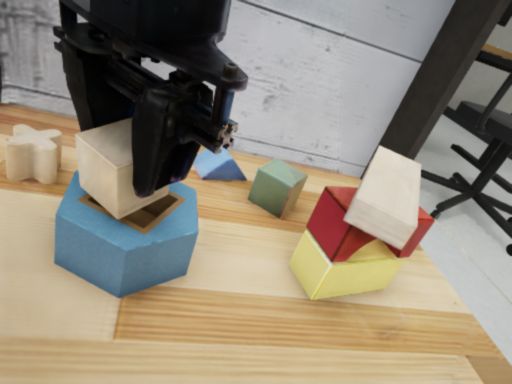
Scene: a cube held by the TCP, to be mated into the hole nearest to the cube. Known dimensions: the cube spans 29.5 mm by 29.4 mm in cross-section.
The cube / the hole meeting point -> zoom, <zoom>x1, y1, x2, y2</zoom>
<zoom>20, 110, 220, 310</zoom>
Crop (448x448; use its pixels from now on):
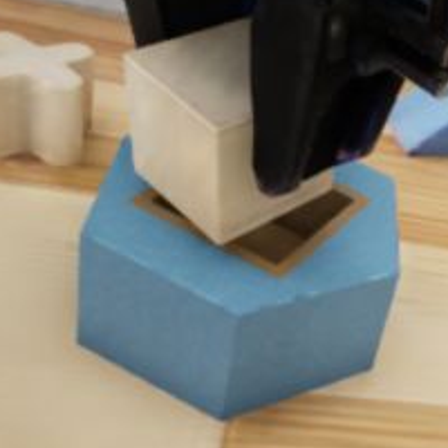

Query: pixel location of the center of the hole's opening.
(258, 200)

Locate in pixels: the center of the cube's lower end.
(235, 181)

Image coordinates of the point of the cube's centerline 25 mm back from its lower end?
(235, 86)

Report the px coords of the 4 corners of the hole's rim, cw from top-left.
(149, 200), (243, 145), (355, 200), (277, 265)

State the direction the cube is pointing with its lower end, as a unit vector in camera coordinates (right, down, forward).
[-0.22, 0.76, 0.62]

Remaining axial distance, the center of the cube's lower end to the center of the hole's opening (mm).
4.6 mm

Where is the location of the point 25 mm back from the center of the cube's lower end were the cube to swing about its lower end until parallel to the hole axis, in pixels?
(250, 81)

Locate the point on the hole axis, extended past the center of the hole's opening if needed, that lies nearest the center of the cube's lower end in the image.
(261, 184)

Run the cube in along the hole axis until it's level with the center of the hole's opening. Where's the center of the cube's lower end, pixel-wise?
(233, 197)

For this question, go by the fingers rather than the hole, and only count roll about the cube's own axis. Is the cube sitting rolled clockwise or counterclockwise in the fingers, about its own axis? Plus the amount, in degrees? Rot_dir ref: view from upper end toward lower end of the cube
Clockwise, 1.0°

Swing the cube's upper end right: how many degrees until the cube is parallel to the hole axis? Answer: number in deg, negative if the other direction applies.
5.8

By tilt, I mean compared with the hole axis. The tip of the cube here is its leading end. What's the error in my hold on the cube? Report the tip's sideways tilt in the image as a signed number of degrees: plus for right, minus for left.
5.8°

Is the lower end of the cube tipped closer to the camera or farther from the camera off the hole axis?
Farther

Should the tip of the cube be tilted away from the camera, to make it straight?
No

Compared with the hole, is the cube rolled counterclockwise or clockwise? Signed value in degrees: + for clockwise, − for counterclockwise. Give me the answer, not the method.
16.6

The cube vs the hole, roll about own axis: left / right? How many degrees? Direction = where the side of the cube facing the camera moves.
Left, 16.6°
